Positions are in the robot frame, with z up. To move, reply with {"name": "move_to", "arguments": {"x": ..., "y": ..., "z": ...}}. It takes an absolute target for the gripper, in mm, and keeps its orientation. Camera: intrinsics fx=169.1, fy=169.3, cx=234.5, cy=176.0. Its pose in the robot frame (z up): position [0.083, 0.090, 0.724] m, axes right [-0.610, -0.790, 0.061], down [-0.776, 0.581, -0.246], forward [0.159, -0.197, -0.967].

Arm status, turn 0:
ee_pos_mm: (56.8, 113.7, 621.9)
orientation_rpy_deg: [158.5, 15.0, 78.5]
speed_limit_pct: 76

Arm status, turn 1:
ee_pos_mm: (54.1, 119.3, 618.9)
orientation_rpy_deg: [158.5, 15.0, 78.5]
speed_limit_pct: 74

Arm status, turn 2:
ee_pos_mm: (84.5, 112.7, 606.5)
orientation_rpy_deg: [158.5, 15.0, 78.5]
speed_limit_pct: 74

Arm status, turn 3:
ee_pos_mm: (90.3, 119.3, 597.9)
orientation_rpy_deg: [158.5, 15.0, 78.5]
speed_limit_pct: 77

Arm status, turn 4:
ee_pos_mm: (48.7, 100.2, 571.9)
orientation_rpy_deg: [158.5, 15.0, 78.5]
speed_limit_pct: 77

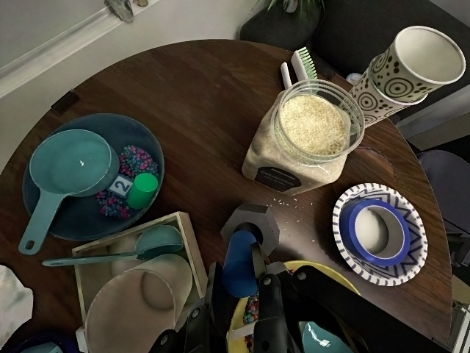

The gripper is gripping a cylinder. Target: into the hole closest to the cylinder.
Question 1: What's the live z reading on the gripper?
571.9 mm

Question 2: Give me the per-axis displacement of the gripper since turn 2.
(-35.8, -12.5, -34.6)

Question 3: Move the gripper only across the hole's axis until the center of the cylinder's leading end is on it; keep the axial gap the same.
{"name": "move_to", "arguments": {"x": 49.7, "y": 95.3, "z": 574.2}}
